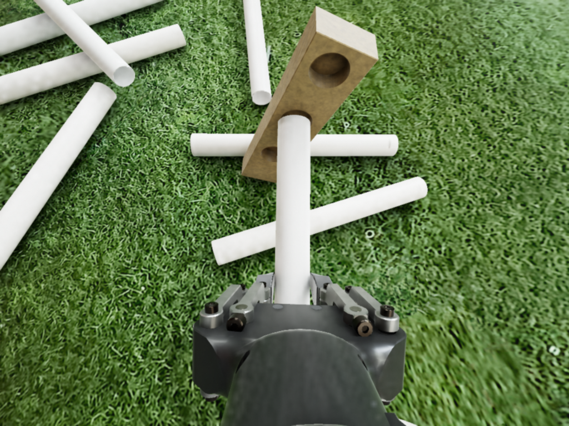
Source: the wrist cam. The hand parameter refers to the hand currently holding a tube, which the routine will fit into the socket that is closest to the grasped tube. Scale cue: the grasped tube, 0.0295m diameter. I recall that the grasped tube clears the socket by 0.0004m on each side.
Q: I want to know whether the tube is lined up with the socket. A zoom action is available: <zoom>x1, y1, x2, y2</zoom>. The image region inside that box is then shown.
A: <zoom>190, 70, 370, 250</zoom>
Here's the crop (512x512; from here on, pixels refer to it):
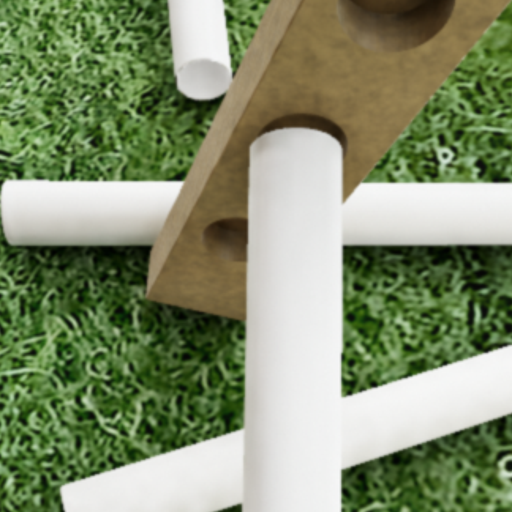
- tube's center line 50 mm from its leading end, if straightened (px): (292, 285)

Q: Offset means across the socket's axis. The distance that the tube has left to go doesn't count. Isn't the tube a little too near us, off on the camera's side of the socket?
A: Yes

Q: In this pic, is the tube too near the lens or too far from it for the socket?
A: Too near
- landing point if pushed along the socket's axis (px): (296, 140)

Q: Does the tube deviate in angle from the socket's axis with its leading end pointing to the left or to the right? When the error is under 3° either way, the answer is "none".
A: none

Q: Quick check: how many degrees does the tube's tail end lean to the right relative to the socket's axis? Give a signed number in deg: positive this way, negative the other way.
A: 1
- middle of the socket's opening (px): (301, 147)
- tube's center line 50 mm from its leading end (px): (294, 300)
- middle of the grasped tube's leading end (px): (295, 150)
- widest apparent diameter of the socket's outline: 93 px
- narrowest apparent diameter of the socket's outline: 64 px

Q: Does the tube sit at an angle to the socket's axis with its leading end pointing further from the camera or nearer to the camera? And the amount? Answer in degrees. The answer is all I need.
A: nearer, 14°

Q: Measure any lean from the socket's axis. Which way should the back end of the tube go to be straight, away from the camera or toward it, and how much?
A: Toward the camera, 14 degrees.
